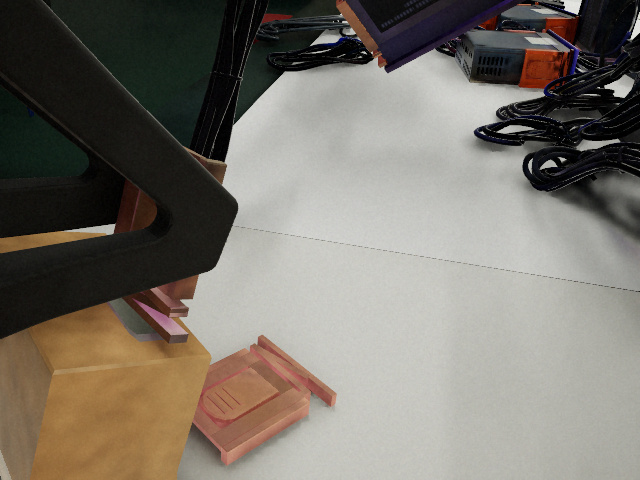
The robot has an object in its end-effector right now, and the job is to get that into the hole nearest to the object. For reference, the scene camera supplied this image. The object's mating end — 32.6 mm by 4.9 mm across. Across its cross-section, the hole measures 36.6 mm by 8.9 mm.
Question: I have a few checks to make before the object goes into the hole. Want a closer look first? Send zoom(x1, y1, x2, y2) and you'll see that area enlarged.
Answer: zoom(0, 180, 270, 450)
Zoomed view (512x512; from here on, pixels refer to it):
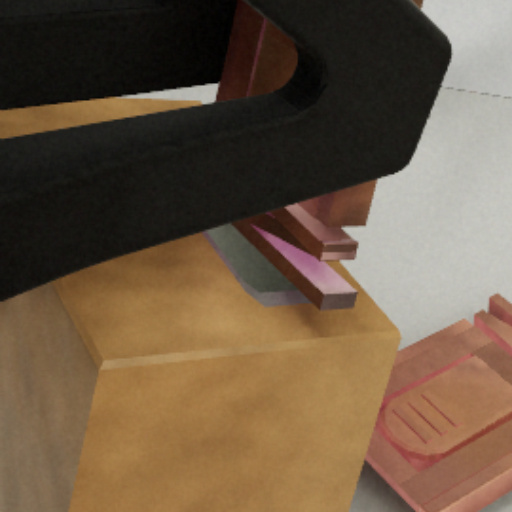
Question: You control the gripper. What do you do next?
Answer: Tilt the object's rear end 5° toward the camera, pivoting on its leading end. Shift the object 5.0 mm left and 10.0 mm away from the camera. Then push it straight in.
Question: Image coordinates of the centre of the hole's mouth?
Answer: (227, 209)
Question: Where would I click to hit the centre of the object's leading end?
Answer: (265, 241)
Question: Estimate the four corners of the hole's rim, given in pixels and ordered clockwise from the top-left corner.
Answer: (139, 140), (206, 142), (328, 288), (252, 293)
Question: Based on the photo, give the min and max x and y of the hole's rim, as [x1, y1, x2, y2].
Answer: [139, 140, 328, 293]
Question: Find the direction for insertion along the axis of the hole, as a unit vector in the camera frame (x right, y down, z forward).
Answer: [-0.31, 0.90, 0.30]
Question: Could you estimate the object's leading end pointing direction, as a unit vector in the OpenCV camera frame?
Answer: [-0.28, 0.93, 0.22]
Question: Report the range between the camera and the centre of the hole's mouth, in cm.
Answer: 15.0 cm
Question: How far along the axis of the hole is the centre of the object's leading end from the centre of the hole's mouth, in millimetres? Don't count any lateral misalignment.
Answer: 2.0 mm
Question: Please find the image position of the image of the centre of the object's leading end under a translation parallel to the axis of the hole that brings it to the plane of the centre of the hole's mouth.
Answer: (261, 257)
